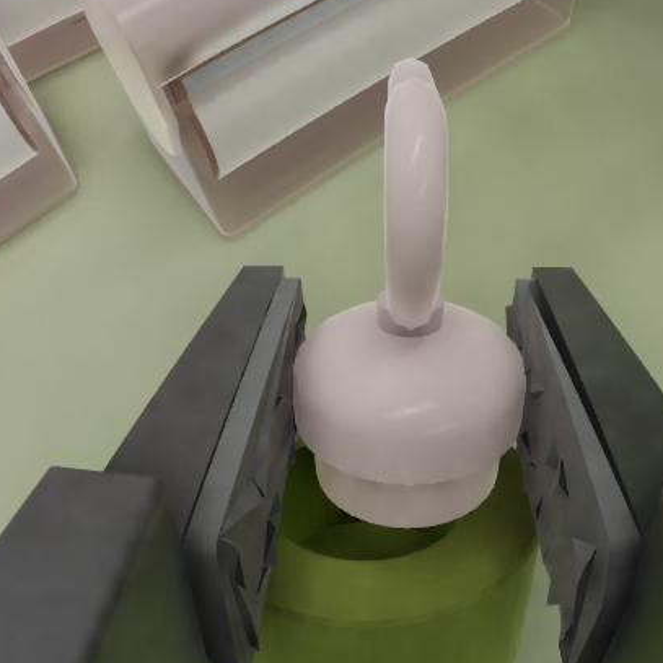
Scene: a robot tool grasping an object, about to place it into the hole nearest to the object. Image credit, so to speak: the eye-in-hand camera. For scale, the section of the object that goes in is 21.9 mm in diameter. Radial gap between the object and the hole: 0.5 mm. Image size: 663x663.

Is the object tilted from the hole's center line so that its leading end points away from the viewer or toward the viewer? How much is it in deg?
away, 4°
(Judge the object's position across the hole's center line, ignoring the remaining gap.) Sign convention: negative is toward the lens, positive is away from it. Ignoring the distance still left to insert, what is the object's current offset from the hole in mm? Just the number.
-3.0
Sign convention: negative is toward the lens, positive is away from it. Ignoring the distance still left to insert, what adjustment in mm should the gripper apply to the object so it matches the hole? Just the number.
3.0
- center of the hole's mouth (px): [365, 489]
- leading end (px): [406, 464]
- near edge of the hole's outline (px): [363, 561]
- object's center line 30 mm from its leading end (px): [412, 179]
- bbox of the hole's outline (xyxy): [262, 432, 469, 561]
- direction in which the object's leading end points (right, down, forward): [0.01, 0.92, 0.39]
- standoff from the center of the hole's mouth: 5.7 mm
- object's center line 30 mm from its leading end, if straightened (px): [409, 174]
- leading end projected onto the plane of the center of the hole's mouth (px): [406, 506]
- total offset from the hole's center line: 5.3 mm
